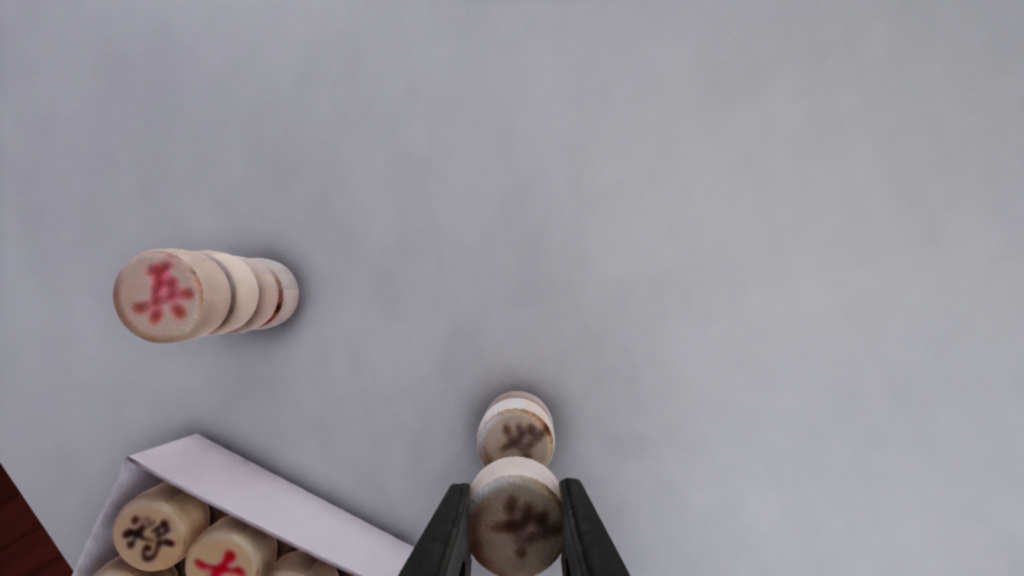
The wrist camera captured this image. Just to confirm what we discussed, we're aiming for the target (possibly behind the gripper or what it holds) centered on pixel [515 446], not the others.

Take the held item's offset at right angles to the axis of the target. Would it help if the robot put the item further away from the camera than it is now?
No
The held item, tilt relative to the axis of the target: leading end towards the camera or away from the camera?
away
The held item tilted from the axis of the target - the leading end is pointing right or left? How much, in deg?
0°
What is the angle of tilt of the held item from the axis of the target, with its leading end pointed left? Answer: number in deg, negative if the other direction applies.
0
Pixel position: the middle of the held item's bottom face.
(515, 502)
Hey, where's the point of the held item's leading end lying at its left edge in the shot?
(467, 501)
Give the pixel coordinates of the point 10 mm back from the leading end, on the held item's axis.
(515, 528)
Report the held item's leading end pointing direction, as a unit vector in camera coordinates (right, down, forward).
[0.02, 0.01, 1.00]
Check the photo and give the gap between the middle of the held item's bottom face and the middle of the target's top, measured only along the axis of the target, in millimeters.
21 mm
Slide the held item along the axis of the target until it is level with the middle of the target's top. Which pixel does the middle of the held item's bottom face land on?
(516, 459)
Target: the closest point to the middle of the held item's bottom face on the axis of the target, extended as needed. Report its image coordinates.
(515, 486)
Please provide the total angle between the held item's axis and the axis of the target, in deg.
3°
